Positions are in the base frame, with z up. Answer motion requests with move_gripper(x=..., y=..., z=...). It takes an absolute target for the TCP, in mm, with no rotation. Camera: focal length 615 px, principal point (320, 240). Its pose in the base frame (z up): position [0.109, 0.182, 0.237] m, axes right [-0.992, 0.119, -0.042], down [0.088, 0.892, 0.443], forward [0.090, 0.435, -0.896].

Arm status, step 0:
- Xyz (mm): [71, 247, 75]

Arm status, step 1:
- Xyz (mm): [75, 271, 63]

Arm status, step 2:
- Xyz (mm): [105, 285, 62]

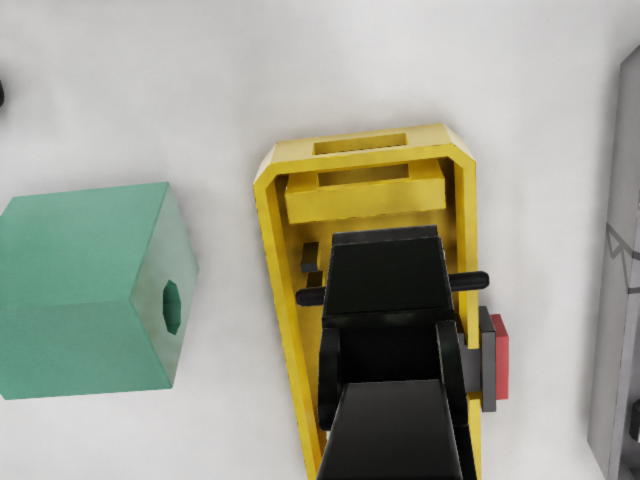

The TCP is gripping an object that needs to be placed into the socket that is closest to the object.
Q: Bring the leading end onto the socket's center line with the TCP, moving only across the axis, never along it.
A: move_gripper(x=105, y=286, z=60)
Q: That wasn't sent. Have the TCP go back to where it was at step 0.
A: move_gripper(x=71, y=247, z=75)
